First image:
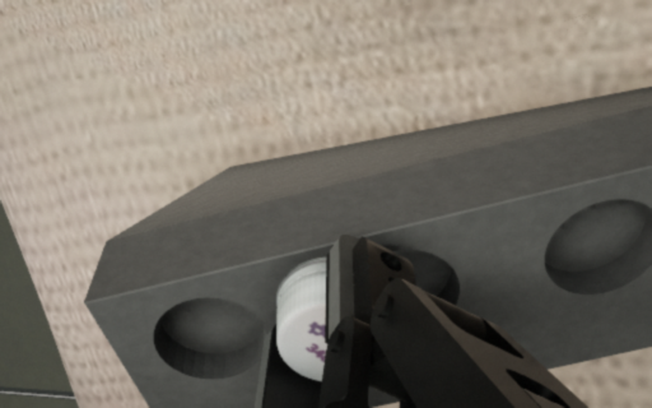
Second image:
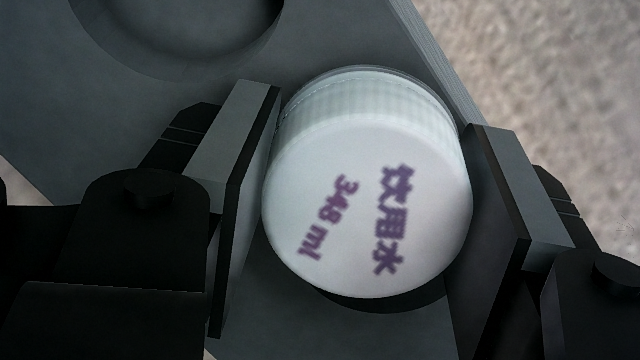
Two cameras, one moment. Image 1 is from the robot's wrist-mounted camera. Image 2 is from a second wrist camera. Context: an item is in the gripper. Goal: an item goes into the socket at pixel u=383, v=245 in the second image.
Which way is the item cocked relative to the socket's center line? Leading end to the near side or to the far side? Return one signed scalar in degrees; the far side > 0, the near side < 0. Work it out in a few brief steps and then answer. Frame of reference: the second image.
Leading end at [364, 155]
10 mm back along its center line: [363, 183]
If it were straight, that would be at [364, 187]
The difference has a component of 3.7 px to the near side
At about 5.55 px/mm, that's 3.7 / 5.55 = 0.7 mm
Its tail end leans asin(0.7 / 10) = 4° that way, so its leading end points to the far side
So: 4

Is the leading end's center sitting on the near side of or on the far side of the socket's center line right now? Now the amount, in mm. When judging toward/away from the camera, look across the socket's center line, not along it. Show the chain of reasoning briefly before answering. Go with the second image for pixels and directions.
The second image: leading end at [364, 155], socket at [383, 245]
The first image: leading end at [330, 299], socket at [402, 296]
Let g be the gap along the axis, d the offset away from the second image's camera, and s the offset to the right in the second image
s ≈ -2.9 mm
In the second image it looks -15.0 mm out along the axis: 0.61 g + 0.8 d + 0.02 s = -15.0
In the first image it looks -20.3 mm across the axis (right is positive): 0.87 d + 0.5 s = -20.3
Solving: g = 3.9 mm, d = -21.7 mm
So: near side, 21.7 mm

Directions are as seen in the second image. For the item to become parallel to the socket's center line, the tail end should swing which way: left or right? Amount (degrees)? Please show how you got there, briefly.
Leading end at [364, 155]
10 mm back along its center line: [363, 183]
If it were straight, that would be at [364, 187]
The difference has a component of 1.2 px left
At about 6.56 px/mm, that's 1.2 / 6.56 = 0.2 mm
Its tail end leans asin(0.2 / 10) = 1° that way, so its leading end points right
So: right, 1°
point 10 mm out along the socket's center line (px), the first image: [407, 319]
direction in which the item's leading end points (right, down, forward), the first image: [0.01, -0.55, 0.84]
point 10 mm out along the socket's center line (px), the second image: [385, 280]
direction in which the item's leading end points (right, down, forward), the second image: [0.07, -0.47, 0.88]
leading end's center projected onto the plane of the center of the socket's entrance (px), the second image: [364, 144]
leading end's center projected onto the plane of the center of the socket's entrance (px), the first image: [329, 290]

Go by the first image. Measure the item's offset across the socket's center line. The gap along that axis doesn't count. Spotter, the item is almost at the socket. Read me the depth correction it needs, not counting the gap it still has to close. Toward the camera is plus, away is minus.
-6.8 mm
